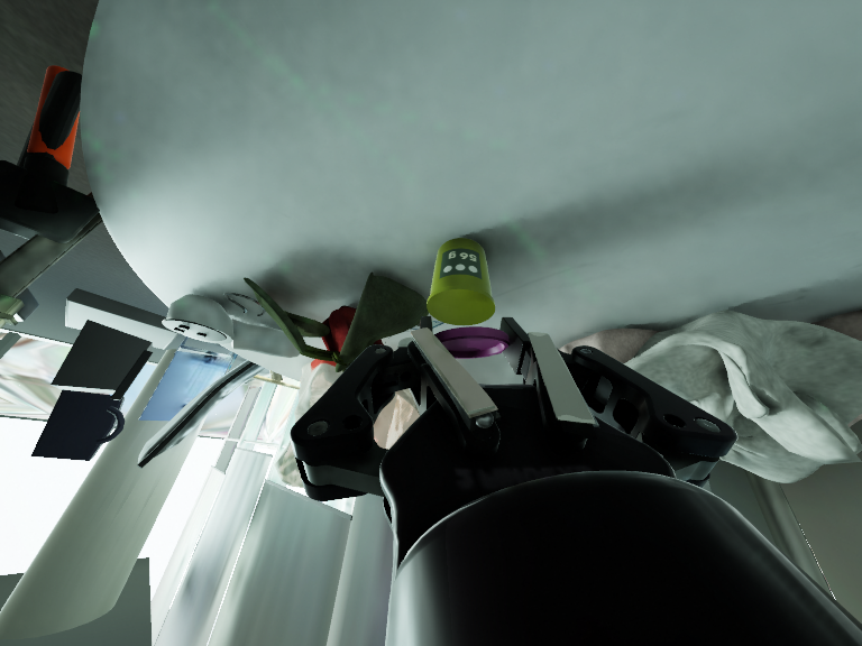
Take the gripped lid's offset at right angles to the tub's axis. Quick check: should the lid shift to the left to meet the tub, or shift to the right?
It should shift to the left.
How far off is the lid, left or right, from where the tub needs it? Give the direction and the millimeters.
6 mm right
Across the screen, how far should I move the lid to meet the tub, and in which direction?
6 mm to the left
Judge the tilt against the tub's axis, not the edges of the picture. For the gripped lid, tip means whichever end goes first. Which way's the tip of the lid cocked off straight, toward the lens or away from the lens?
Toward
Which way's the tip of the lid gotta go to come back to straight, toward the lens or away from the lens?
Away
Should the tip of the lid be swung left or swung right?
It should be swung right.
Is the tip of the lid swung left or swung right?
It's swung left.
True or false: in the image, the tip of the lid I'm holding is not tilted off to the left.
False
